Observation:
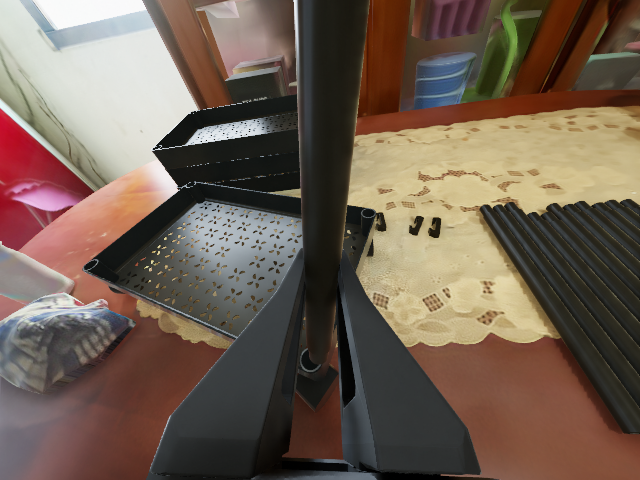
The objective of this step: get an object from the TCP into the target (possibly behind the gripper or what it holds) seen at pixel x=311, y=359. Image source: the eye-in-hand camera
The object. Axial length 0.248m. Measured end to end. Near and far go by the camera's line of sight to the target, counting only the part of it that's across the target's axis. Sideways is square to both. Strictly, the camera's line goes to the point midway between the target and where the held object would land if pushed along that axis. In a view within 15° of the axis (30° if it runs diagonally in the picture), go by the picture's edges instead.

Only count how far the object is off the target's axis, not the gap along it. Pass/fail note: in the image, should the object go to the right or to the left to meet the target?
To the left

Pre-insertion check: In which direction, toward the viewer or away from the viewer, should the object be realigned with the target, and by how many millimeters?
Away from the viewer, 4.7 mm

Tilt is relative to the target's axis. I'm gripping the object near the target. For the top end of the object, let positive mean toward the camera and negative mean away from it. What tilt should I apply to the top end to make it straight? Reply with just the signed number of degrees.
3

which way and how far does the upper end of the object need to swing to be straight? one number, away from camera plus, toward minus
-3°

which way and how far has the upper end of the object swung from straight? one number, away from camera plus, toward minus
+3°

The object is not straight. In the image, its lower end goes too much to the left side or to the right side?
left
